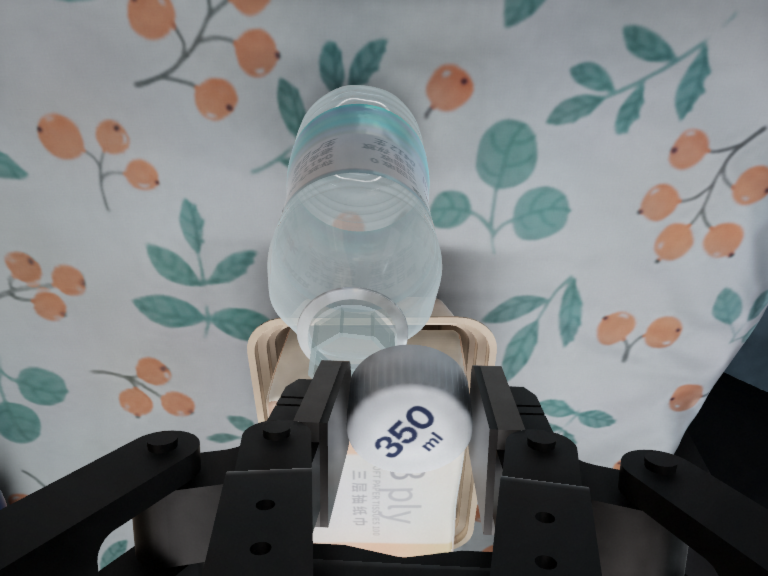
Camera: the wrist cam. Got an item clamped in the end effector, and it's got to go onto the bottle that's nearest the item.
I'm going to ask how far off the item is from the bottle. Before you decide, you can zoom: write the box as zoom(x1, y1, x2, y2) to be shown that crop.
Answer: zoom(130, 180, 490, 540)
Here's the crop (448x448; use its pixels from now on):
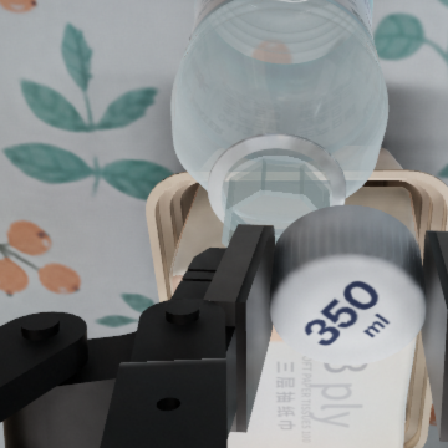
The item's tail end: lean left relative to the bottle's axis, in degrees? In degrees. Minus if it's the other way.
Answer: 1
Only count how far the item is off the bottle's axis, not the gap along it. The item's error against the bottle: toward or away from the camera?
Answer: Toward
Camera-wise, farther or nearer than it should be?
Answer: Nearer
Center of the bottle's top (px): [275, 232]
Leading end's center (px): [346, 261]
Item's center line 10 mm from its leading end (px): [347, 298]
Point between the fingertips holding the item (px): [347, 288]
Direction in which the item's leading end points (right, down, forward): [0.00, -0.56, 0.83]
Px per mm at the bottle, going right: 4.6
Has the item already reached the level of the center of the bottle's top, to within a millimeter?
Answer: No
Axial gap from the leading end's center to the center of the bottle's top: 15.0 mm
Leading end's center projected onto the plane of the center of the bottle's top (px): [343, 213]
